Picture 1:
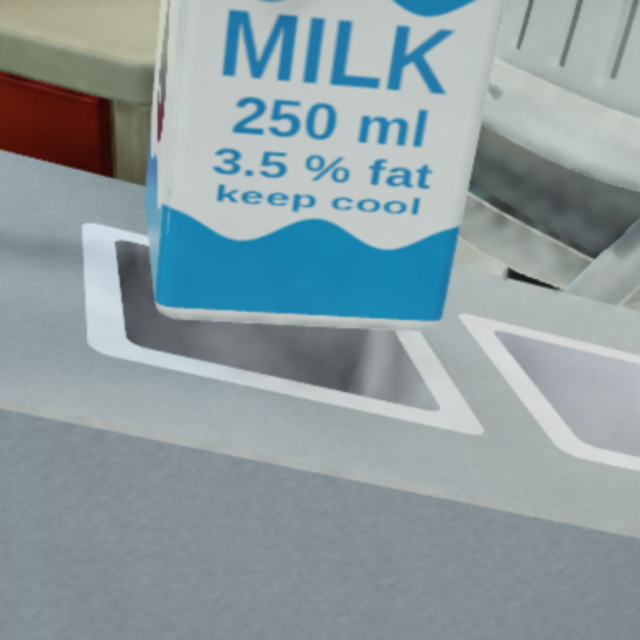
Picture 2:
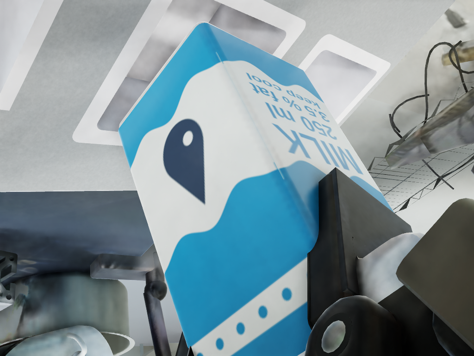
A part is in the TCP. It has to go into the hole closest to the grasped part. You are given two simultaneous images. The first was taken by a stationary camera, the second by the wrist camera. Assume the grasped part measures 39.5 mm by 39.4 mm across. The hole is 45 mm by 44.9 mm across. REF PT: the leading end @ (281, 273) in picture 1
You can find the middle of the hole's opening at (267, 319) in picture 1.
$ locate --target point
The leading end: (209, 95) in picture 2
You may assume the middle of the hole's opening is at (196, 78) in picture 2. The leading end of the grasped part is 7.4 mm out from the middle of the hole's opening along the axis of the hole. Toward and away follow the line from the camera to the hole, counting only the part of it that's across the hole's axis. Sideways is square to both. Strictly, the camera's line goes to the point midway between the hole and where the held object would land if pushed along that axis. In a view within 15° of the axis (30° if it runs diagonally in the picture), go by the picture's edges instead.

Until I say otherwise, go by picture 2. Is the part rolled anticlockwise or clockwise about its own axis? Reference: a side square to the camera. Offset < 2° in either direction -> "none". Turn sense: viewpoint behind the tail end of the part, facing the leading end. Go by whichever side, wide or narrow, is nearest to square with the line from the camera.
Anticlockwise
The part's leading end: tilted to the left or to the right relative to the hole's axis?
Right
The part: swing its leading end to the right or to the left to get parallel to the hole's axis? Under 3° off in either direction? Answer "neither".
Left
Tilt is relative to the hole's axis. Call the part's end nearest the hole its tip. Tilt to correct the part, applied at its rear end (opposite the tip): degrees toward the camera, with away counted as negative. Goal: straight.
-7°
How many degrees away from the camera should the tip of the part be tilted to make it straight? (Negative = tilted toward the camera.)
-7°
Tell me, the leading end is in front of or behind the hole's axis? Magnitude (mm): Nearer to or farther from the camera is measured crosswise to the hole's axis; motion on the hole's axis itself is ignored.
0.1 mm in front
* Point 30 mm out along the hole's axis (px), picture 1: (329, 124)
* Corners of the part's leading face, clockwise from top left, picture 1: (144, 215), (384, 232), (439, 339), (155, 323)
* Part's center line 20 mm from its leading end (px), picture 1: (299, 141)
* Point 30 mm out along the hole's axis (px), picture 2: (254, 153)
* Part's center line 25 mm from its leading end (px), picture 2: (242, 163)
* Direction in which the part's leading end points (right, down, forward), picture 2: [-0.36, -0.77, 0.53]
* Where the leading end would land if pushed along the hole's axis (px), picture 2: (196, 78)
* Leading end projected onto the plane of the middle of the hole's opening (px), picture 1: (267, 318)
